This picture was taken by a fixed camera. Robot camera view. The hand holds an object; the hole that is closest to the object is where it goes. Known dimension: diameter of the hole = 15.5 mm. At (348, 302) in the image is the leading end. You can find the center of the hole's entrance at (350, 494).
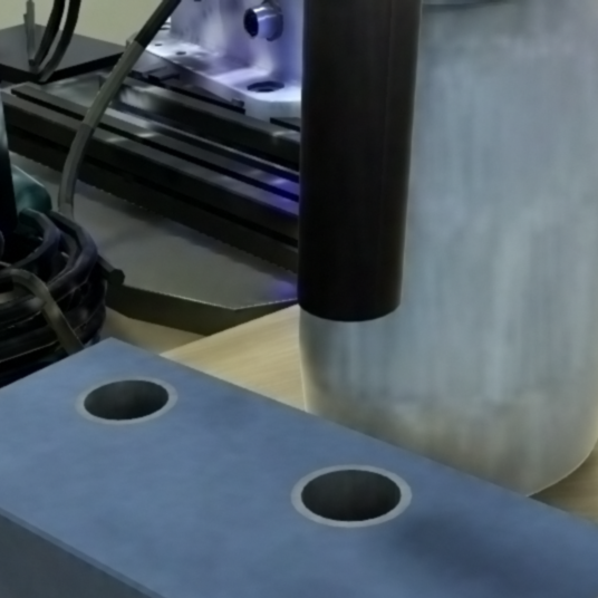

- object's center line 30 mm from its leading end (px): (358, 89)
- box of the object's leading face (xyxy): [296, 282, 401, 324]
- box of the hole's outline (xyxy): [300, 469, 401, 521]
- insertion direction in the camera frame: [0.09, 0.82, 0.56]
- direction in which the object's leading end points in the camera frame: [0.04, 0.83, 0.56]
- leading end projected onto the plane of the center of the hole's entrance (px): (349, 495)
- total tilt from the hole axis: 3 degrees
